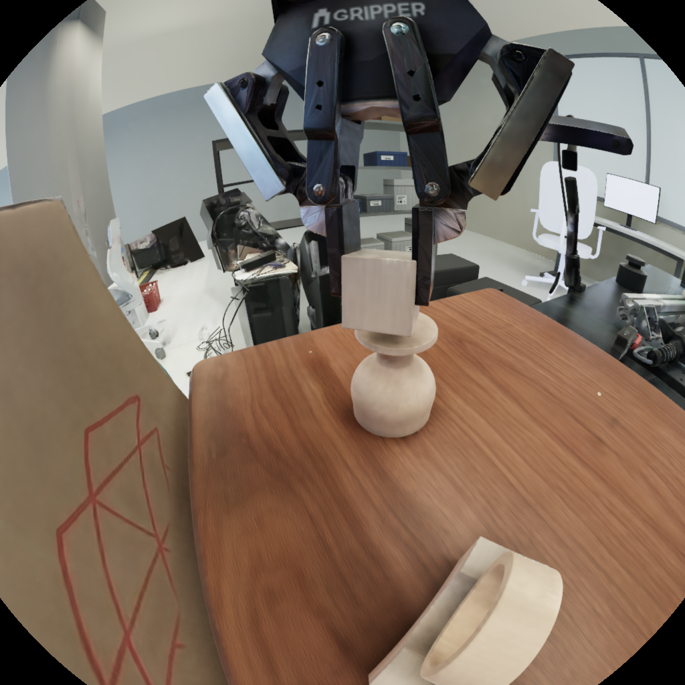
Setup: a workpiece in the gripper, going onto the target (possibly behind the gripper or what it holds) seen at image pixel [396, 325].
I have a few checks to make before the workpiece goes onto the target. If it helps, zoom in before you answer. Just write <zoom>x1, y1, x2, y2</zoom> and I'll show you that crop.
<zoom>280, 210, 530, 460</zoom>
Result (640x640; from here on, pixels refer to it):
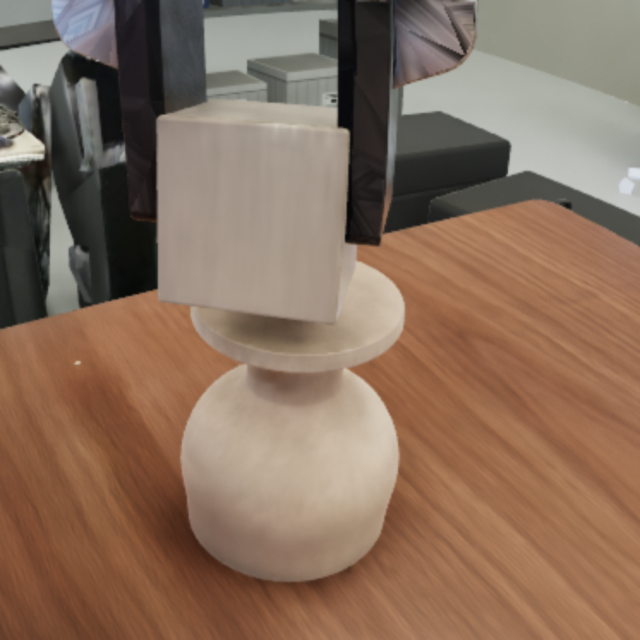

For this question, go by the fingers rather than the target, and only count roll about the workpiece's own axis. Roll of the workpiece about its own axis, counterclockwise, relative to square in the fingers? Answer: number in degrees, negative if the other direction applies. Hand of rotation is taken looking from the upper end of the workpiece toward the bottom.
0

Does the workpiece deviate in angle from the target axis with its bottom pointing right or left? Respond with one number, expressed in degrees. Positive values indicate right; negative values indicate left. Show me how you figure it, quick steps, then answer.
Bottom at [264, 285]
20 mm back along its center line: [270, 169]
If it were straight, that would be at [264, 174]
The difference has a component of 4.8 px right
At about 6.24 px/mm, that's 4.8 / 6.24 = 0.8 mm
Its upper end leans asin(0.8 / 20) = 2° that way, so its bottom points left
Answer: -2

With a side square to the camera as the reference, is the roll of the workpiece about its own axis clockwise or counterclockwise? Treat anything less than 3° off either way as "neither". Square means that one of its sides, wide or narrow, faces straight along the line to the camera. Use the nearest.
clockwise

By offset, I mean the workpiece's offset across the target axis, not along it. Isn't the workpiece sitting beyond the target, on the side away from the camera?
No

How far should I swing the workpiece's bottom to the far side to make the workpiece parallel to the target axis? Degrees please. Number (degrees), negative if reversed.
9

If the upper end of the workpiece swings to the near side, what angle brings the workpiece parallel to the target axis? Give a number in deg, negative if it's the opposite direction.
9
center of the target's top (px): [298, 295]
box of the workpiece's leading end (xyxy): [156, 252, 355, 328]
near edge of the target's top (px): [298, 354]
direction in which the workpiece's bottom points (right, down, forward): [-0.01, 0.91, 0.41]

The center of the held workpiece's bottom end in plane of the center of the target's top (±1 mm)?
no
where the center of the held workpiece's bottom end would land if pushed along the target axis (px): [263, 329]
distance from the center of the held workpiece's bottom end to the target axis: 14.2 mm
